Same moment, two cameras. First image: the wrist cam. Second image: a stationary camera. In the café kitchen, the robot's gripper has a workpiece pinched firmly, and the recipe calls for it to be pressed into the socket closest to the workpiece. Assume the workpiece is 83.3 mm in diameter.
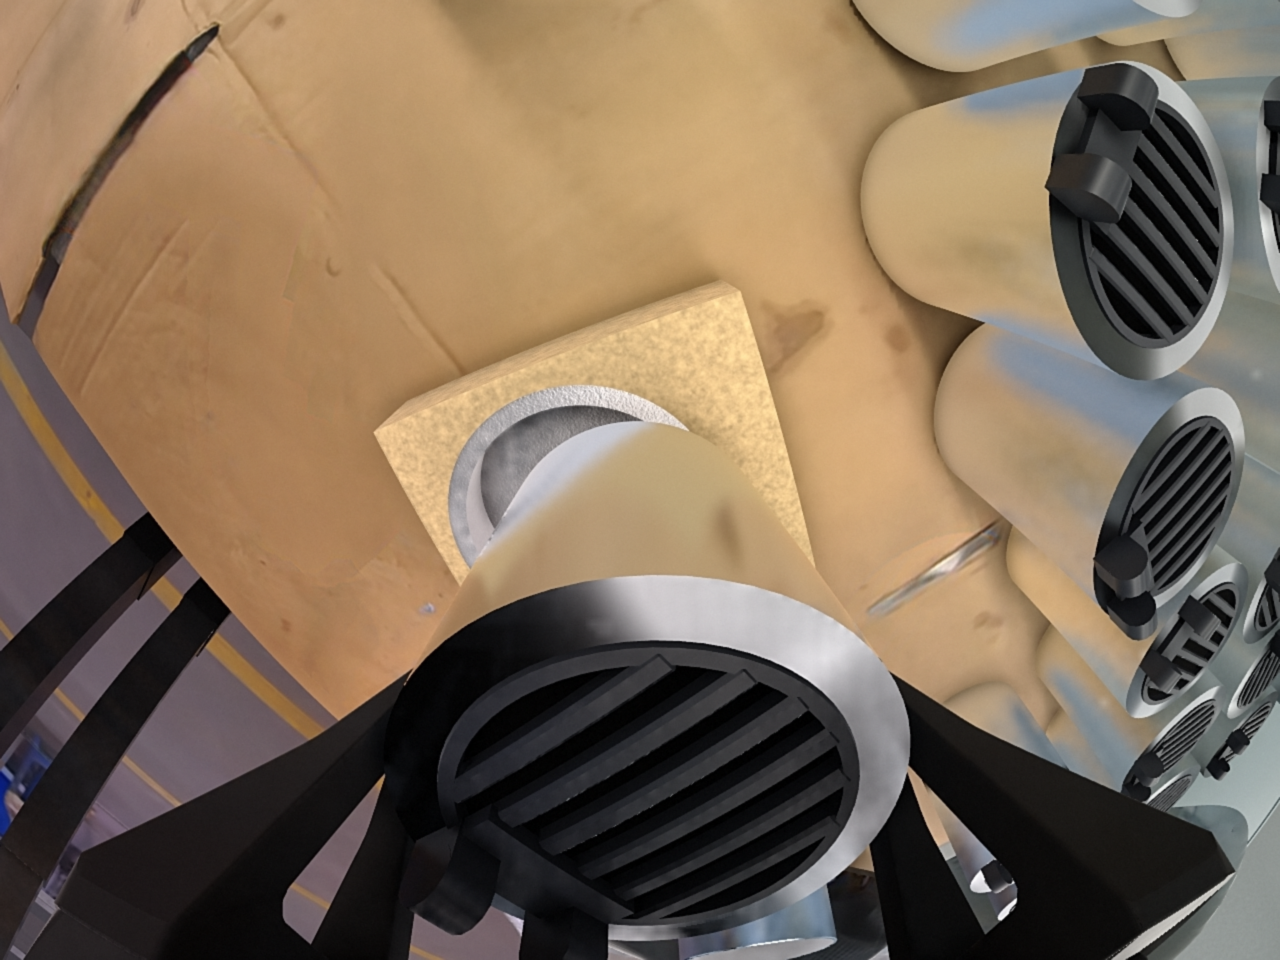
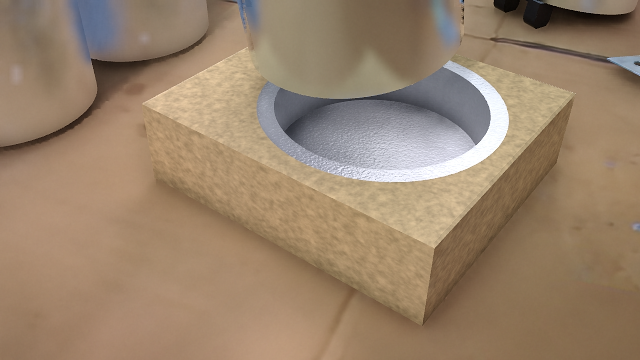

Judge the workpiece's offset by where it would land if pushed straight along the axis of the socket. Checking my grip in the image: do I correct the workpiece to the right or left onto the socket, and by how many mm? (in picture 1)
Left, 18 mm

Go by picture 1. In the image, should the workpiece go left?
Yes

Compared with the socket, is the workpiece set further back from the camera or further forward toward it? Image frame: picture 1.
Further forward

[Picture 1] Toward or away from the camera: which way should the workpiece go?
Away from the camera

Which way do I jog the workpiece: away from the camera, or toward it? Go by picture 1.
away

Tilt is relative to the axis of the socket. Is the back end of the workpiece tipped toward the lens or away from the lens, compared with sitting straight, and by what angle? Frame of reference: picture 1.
Toward the lens, 10°

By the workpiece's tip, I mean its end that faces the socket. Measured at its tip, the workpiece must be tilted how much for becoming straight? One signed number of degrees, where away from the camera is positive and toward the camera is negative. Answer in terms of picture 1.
-10°
